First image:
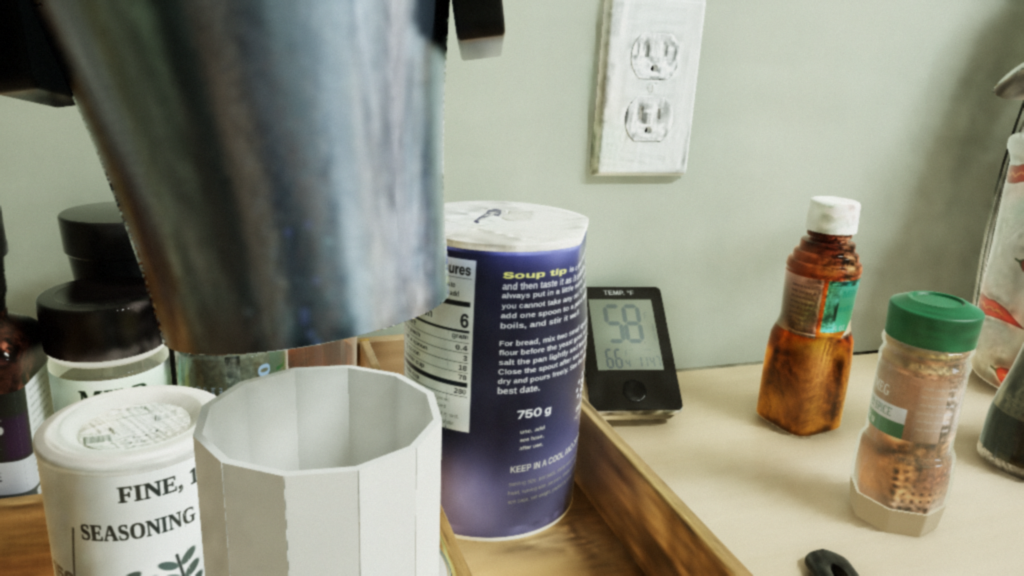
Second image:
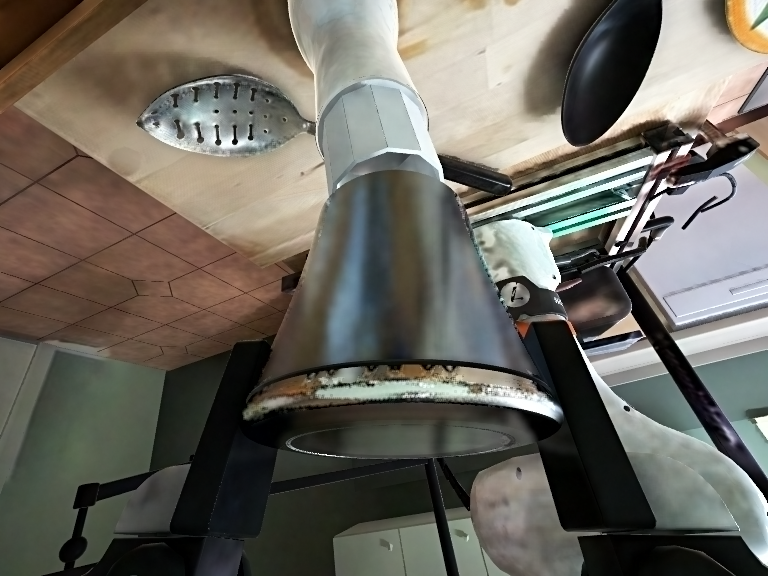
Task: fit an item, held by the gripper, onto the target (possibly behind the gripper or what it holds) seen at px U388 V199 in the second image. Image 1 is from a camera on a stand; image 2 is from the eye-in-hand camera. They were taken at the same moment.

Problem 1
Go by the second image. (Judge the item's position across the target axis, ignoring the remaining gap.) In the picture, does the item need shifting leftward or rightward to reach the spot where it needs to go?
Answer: It needs shifting rightward.
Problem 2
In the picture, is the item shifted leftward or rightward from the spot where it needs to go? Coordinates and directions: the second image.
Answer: It's shifted leftward.
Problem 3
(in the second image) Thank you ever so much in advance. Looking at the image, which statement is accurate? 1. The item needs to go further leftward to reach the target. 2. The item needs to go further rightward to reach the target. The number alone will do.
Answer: 2
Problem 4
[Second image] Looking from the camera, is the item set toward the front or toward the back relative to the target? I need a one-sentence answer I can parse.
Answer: It is set toward the front.
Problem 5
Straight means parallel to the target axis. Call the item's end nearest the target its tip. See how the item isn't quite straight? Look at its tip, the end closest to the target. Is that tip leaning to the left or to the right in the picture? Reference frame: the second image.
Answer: Right
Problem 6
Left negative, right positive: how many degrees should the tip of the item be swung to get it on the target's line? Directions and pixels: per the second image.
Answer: -9°
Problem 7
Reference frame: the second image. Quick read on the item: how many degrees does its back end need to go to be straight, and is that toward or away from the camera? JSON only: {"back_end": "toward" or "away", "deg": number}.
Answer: {"back_end": "away", "deg": 6}
